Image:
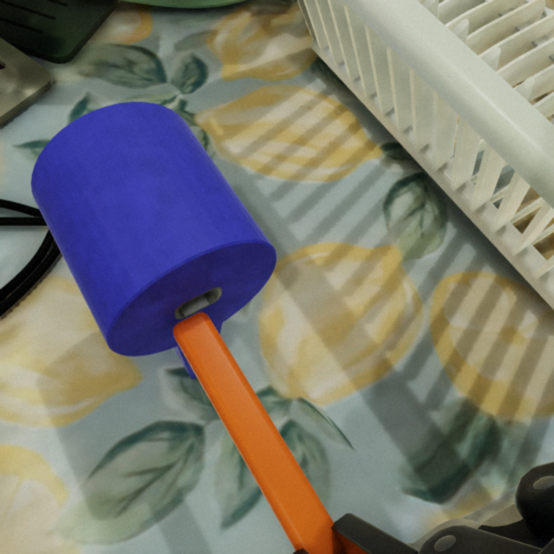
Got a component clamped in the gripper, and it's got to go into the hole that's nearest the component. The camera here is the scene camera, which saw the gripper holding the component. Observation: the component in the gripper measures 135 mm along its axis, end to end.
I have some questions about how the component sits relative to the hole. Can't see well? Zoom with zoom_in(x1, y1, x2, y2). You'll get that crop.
zoom_in(80, 240, 290, 450)
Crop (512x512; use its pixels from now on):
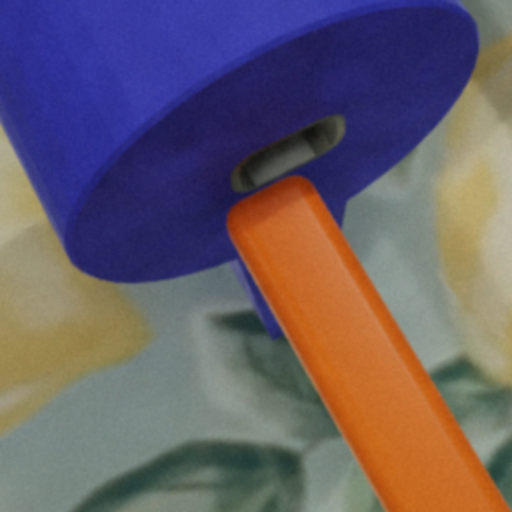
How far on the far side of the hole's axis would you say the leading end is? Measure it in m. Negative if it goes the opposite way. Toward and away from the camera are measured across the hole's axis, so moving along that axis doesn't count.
-0.0008
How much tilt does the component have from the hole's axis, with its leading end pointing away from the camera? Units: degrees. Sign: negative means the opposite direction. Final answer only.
0
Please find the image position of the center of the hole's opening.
(289,153)
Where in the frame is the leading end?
(262,194)
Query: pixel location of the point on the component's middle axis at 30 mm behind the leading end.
(393,417)
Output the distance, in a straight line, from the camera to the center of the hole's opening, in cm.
14.1 cm
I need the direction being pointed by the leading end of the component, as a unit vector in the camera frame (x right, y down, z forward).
[-0.54, -0.77, 0.34]
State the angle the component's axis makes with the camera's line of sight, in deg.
69 degrees
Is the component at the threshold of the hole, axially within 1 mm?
No
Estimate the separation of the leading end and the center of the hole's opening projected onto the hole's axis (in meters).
0.0030 m
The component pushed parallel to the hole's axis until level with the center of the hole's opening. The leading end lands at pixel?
(250,174)
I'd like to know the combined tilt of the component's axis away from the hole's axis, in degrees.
1 degree
